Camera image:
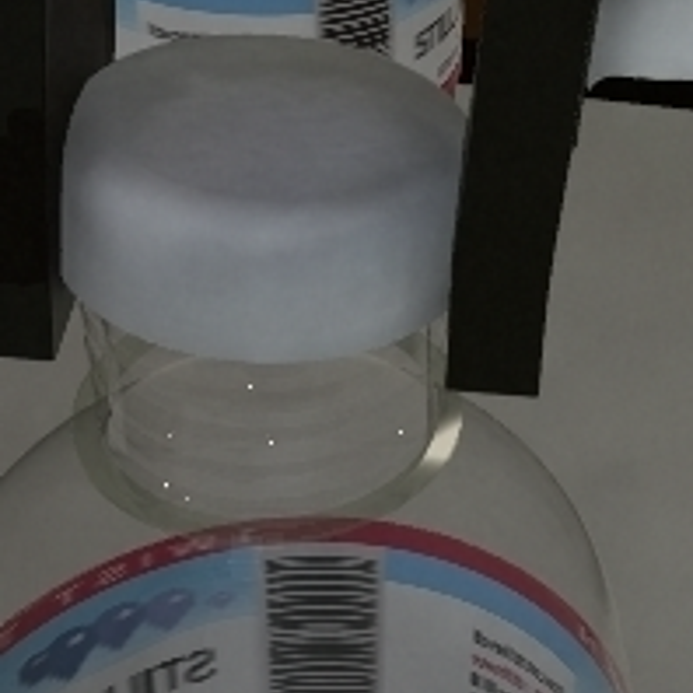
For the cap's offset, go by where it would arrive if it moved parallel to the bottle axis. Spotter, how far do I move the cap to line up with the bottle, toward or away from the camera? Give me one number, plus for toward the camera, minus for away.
+2.2 mm

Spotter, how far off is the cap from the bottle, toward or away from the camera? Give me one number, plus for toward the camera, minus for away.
-2.2 mm

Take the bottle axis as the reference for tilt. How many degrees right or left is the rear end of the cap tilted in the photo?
3° right.

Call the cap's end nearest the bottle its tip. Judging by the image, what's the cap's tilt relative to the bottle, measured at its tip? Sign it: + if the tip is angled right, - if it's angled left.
-3°

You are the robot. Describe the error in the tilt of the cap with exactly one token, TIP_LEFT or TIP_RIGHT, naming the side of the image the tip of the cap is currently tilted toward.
TIP_LEFT

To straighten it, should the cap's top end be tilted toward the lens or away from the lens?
Toward the lens, 6 degrees.

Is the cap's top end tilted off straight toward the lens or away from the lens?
Away from the lens, 6 degrees.

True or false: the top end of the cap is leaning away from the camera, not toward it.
True
